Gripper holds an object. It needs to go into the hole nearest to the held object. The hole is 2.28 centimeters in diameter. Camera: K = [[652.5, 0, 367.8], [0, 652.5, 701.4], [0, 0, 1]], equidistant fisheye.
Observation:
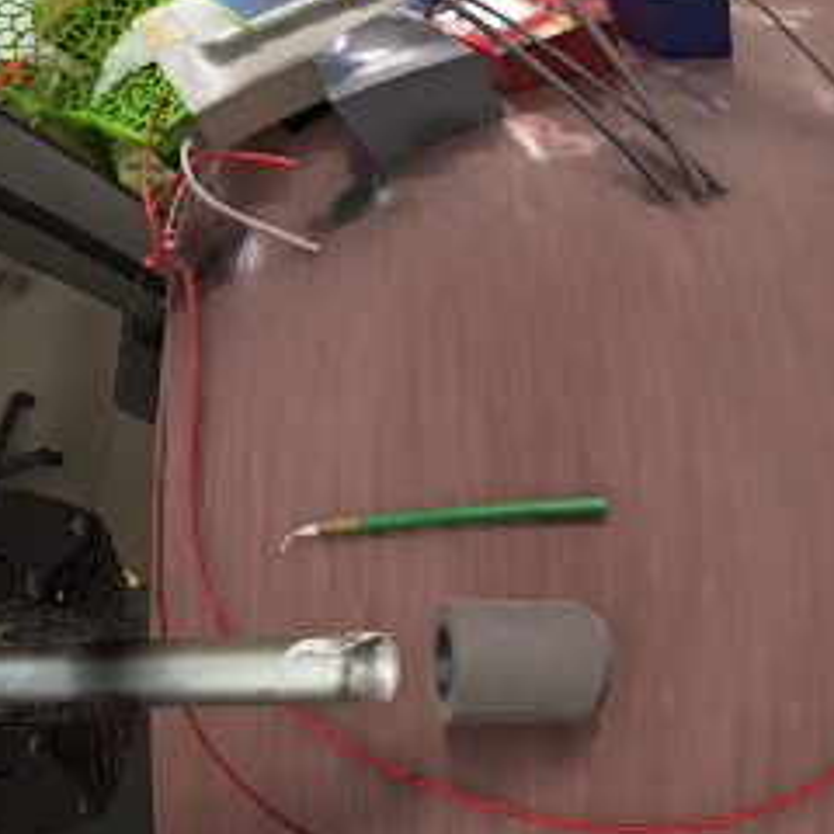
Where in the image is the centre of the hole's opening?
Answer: (442, 661)

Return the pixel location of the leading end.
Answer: (394, 668)

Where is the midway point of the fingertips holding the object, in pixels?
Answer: (127, 666)

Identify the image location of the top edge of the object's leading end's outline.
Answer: (394, 637)

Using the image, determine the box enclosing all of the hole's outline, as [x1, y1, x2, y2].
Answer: [435, 627, 451, 695]

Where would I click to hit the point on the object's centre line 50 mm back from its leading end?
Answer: (233, 671)

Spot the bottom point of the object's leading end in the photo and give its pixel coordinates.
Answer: (394, 699)

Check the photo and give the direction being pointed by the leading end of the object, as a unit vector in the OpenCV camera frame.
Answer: [0.99, -0.02, 0.14]

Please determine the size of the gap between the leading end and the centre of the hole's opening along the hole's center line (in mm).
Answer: 18.1 mm

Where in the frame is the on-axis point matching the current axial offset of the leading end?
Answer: (389, 662)

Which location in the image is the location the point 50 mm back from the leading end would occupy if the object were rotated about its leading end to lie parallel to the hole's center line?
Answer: (233, 670)

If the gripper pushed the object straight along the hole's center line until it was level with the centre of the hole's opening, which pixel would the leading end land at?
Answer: (450, 667)

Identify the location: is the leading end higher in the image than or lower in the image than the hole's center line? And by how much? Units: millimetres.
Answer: lower, 2.0 mm

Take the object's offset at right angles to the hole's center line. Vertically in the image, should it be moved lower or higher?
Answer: Higher

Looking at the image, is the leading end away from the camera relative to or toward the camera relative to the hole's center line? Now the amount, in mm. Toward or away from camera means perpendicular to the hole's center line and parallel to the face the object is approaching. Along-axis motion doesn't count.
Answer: Can't tell exactly from this view: probably between 20.0 mm toward and 0.0 mm. A closer look or another angle would help.

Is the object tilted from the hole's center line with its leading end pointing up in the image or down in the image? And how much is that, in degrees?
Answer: 0°
